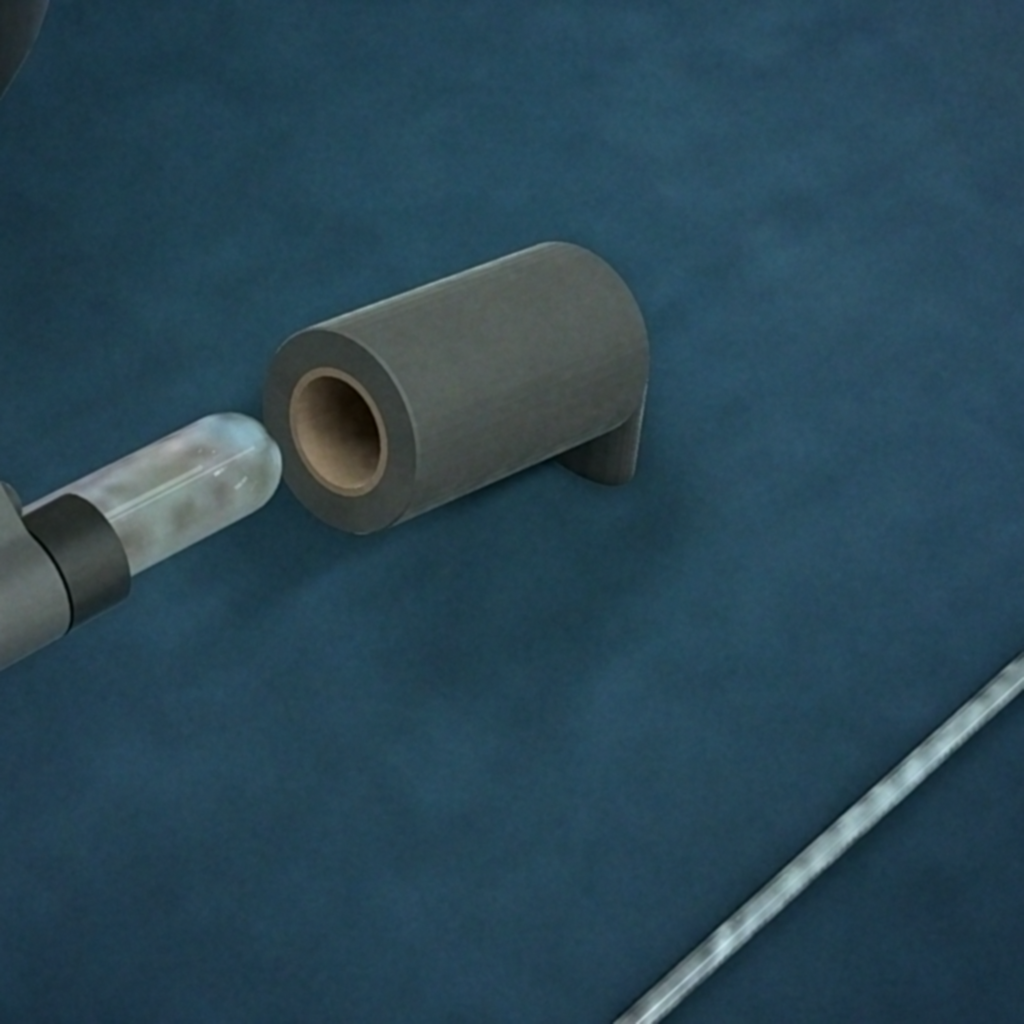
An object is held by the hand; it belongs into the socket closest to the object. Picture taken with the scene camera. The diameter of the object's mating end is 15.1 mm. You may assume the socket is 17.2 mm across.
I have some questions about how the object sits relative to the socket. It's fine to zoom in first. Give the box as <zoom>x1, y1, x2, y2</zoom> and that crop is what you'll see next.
<zoom>70, 220, 460, 610</zoom>
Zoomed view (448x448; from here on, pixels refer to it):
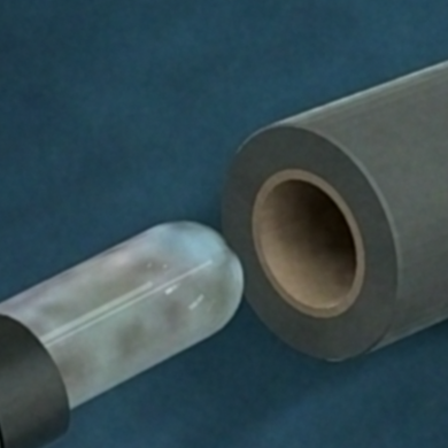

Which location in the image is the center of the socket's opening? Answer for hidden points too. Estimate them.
[307, 243]

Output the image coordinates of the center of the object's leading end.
[227, 258]

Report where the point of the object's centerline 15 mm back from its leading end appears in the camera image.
[136, 304]

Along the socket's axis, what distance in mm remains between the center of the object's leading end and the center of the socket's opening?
12 mm

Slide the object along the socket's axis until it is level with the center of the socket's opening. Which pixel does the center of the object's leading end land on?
[294, 231]

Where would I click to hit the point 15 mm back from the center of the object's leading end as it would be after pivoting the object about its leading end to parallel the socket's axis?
[141, 292]

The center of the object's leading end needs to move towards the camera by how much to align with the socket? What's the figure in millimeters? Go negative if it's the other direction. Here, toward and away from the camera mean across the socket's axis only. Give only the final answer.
2

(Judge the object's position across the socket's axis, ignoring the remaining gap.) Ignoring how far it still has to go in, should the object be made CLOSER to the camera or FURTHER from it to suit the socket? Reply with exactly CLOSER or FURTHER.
CLOSER

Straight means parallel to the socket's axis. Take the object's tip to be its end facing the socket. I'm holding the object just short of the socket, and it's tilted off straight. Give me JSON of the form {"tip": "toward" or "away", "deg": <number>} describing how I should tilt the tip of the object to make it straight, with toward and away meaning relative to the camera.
{"tip": "away", "deg": 7}

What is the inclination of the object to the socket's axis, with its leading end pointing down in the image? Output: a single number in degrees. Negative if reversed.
-5

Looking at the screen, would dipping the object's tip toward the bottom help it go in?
Yes

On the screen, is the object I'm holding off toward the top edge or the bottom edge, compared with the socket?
top

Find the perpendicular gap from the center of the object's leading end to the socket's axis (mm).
3
